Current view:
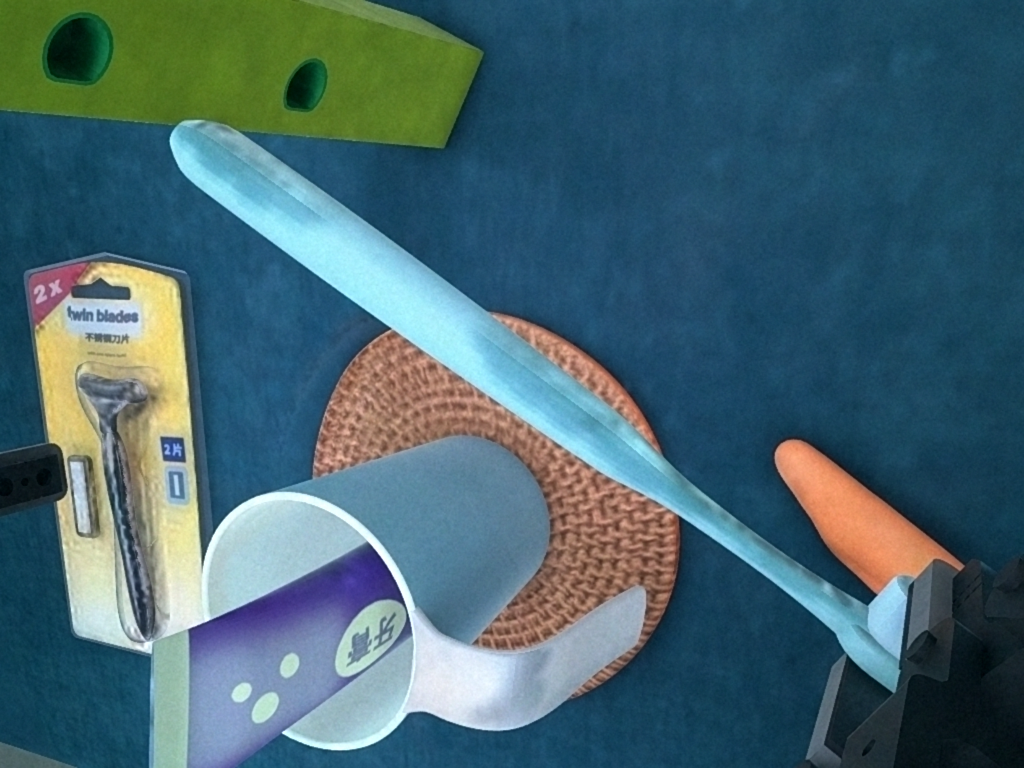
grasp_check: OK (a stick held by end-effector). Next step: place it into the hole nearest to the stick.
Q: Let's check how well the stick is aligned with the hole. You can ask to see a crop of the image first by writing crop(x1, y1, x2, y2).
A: crop(0, 0, 510, 510)
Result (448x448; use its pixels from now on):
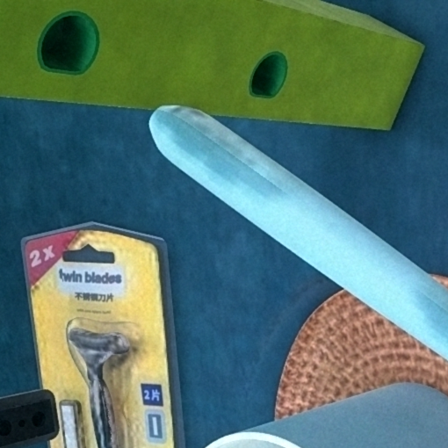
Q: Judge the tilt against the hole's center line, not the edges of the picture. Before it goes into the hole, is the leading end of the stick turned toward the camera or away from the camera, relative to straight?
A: toward
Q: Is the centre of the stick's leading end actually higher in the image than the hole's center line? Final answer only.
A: no
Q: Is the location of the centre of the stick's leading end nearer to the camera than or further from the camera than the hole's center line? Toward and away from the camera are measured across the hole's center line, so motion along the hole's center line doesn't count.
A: further
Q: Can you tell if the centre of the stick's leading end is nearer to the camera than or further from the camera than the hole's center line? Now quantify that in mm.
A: 3.9 mm further
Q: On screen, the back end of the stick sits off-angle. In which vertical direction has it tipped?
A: Down
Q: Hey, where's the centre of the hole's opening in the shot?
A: [69, 46]
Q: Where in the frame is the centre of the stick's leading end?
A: [159, 117]
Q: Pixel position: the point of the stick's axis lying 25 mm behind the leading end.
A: [241, 177]
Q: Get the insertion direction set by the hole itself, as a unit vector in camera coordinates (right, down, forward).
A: [-0.80, -0.52, 0.30]
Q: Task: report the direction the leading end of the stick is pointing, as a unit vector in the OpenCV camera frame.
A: [-0.80, -0.58, 0.13]
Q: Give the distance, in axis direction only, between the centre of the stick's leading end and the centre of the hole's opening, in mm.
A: 29.7
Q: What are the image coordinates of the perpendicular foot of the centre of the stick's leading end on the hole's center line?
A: [155, 101]
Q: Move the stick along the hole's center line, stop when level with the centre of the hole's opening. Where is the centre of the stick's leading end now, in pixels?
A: [74, 63]
